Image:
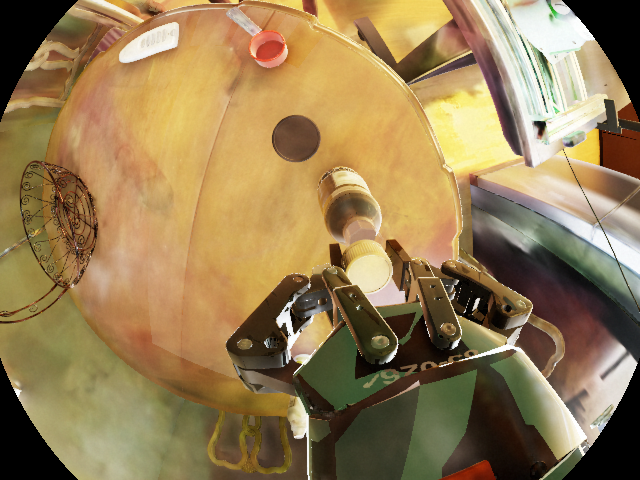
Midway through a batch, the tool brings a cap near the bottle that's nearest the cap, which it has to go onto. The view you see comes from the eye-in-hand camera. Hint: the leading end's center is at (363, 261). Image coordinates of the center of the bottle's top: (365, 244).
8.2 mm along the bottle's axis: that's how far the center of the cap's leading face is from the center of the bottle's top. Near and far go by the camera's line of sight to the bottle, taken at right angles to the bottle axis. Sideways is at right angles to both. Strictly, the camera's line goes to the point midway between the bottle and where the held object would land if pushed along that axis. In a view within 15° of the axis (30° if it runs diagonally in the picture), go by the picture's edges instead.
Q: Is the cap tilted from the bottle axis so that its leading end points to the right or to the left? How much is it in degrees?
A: 1° left

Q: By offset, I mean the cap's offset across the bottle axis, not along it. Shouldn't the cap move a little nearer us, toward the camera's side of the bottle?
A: Yes

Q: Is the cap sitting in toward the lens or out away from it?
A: out

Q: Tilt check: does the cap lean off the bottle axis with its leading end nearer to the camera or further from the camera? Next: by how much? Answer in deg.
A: 1° further
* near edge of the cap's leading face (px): (355, 241)
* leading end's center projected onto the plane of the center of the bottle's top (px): (361, 255)
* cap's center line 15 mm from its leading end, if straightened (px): (367, 272)
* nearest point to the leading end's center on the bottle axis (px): (367, 249)
